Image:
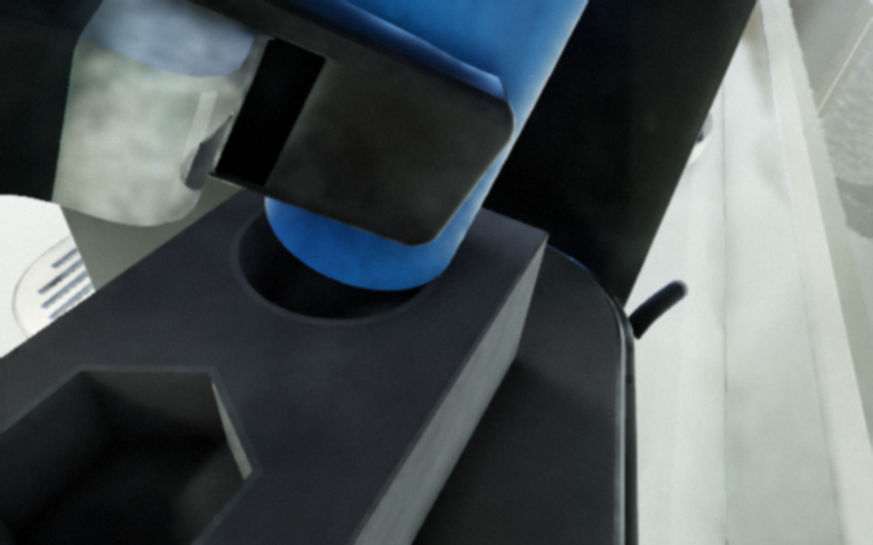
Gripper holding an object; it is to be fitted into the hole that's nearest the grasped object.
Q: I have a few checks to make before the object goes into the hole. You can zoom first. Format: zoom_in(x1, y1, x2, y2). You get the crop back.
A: zoom_in(0, 0, 510, 510)
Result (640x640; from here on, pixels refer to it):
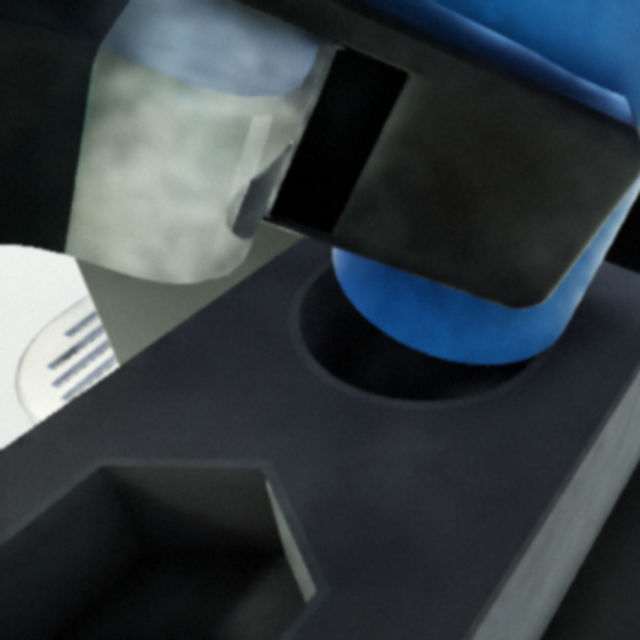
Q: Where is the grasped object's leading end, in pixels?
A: (455, 276)
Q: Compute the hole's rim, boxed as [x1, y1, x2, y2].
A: [299, 240, 548, 400]
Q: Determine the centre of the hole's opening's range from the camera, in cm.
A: 10.3 cm
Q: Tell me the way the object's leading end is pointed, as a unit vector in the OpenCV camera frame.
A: [-0.33, 0.68, 0.65]
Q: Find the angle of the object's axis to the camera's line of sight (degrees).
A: 51
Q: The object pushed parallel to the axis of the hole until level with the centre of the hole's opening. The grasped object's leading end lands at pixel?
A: (455, 314)
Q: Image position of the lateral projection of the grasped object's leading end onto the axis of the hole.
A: (425, 273)
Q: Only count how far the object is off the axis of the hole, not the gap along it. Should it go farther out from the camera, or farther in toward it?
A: Farther out from the camera, 0.7 mm.
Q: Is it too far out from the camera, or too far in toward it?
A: Too far in toward the camera, 0.7 mm.
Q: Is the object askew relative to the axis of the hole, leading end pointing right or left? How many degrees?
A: 14 degrees left
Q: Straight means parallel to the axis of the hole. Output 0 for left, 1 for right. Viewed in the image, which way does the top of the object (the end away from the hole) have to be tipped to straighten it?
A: 0
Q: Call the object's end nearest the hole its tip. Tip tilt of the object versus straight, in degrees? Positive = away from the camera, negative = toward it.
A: +3°
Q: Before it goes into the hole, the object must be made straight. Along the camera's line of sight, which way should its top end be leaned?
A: Away from the camera
